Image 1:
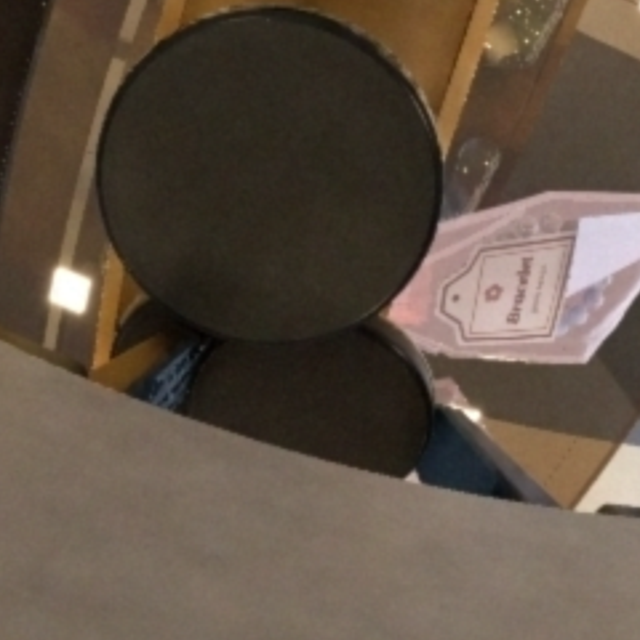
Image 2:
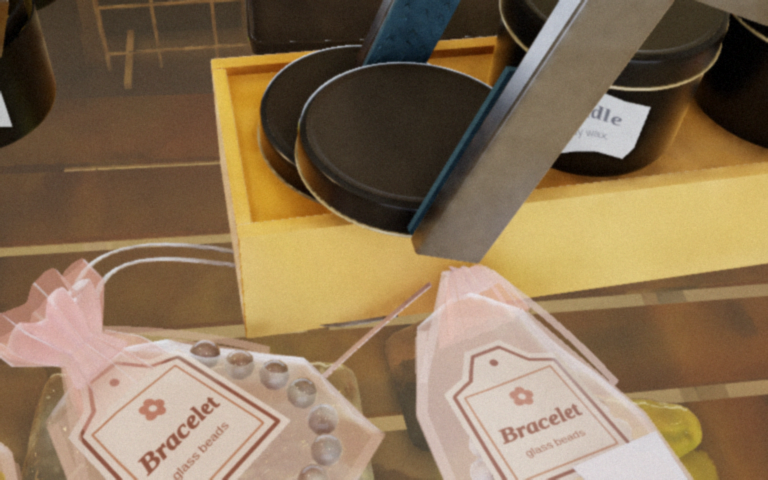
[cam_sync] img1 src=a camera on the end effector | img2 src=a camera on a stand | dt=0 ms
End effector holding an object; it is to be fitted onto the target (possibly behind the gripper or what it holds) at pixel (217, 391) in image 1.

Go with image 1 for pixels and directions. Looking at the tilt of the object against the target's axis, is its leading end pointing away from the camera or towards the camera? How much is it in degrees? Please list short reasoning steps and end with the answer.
Leading end at (311, 401)
10 mm back along its center line: (307, 423)
If it were straight, that would be at (310, 424)
The difference has a component of 0.6 px towards the camera
At about 2.93 px/mm, that's 0.6 / 2.93 = 0.2 mm
Its tail end leans asin(0.2 / 10) = 1° that way, so its leading end points away from the camera
=> Away, 1 degree

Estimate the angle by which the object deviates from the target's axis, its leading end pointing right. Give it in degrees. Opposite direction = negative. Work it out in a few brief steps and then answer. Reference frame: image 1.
Leading end at (311, 401)
10 mm back along its center line: (307, 423)
If it were straight, that would be at (310, 424)
The difference has a component of 2.7 px left
At about 3.86 px/mm, that's 2.7 / 3.86 = 0.7 mm
Its tail end leans asin(0.7 / 10) = 4° that way, so its leading end points right
=> 4

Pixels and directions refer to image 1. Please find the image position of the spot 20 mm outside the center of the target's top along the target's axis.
(204, 435)

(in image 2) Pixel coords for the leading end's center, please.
(411, 155)

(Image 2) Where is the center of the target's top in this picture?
(365, 109)

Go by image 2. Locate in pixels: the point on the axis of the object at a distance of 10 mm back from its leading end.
(415, 128)

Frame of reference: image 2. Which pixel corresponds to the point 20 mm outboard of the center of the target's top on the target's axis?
(370, 57)

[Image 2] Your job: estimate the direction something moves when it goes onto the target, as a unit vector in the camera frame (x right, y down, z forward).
[-0.08, 0.64, 0.77]

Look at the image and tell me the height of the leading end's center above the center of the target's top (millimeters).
4.1 mm

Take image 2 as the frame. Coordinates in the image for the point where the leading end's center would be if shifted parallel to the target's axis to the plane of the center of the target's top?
(410, 165)

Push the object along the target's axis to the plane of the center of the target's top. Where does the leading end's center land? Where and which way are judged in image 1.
(311, 393)
